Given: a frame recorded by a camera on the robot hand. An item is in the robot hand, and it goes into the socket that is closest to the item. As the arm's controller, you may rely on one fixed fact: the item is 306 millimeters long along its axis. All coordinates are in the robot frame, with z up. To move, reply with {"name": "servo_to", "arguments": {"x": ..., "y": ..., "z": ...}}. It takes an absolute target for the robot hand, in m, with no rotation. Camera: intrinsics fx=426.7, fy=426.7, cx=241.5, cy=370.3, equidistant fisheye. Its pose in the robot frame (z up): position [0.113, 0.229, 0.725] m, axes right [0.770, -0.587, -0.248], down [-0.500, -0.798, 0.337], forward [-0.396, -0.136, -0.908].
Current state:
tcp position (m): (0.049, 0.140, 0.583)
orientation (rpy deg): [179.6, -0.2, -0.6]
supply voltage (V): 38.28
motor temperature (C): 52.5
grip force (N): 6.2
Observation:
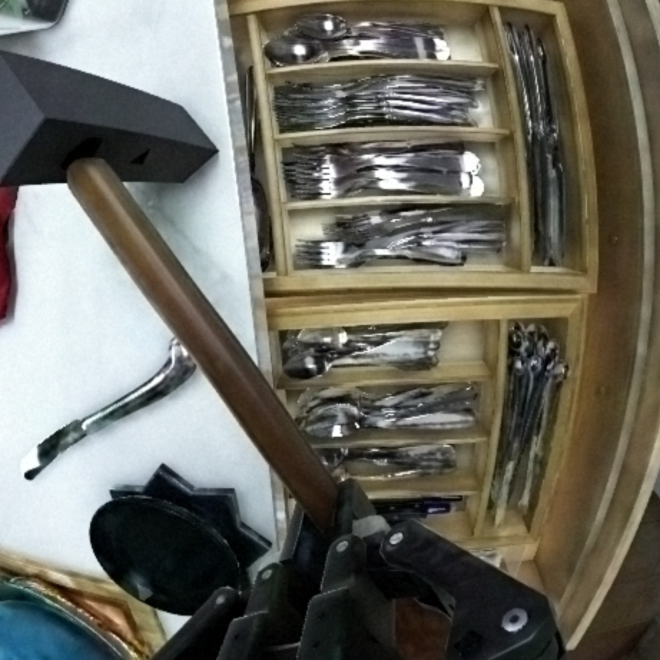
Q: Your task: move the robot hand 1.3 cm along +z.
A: {"name": "servo_to", "arguments": {"x": 0.049, "y": 0.140, "z": 0.596}}

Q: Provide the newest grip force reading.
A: 6.2 N

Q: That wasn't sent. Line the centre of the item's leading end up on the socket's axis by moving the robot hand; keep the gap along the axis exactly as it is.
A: {"name": "servo_to", "arguments": {"x": 0.053, "y": 0.140, "z": 0.584}}
